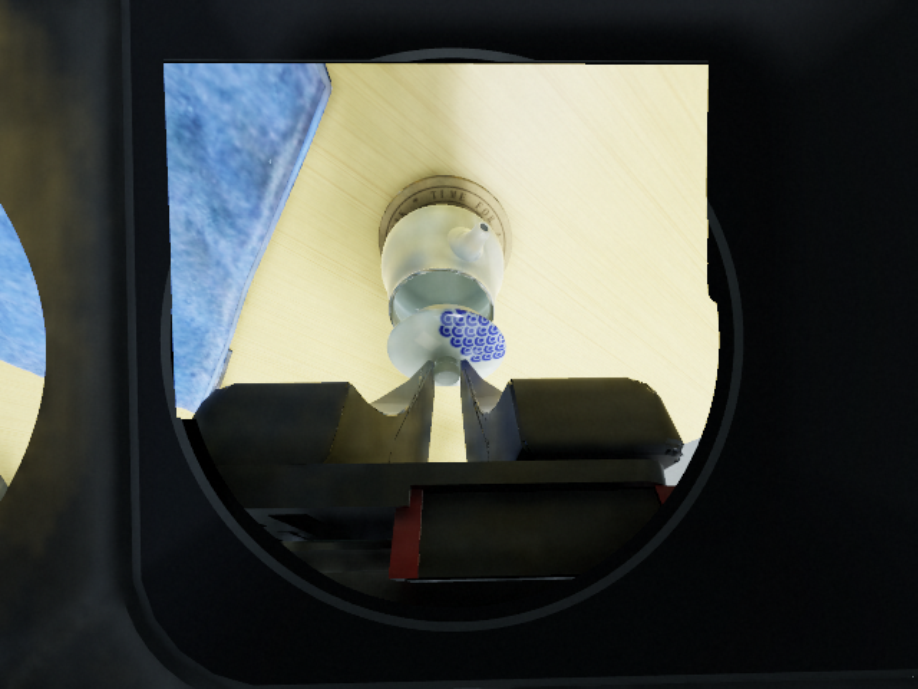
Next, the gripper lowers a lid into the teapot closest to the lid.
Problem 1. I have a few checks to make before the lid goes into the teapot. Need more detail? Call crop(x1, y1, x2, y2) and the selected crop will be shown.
crop(340, 200, 560, 420)
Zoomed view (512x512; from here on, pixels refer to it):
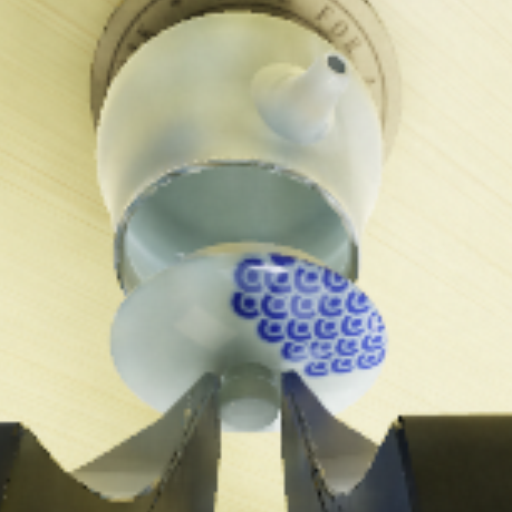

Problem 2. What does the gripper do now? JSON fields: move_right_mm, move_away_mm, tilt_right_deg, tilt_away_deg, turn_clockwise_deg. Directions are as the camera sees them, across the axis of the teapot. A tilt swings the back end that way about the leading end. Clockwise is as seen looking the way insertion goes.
{"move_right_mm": -3.2, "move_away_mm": -3.4, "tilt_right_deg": 0, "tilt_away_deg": -5, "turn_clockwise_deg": 0}
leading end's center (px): (249, 319)
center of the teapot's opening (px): (237, 268)
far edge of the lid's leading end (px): (247, 384)
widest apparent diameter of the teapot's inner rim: 231 px
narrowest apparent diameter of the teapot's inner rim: 180 px
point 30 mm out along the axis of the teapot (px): (235, 353)
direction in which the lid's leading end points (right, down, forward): [-0.01, -0.75, 0.66]
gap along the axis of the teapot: 15.4 mm
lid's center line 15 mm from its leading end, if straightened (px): (249, 365)
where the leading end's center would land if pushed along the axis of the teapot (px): (250, 279)
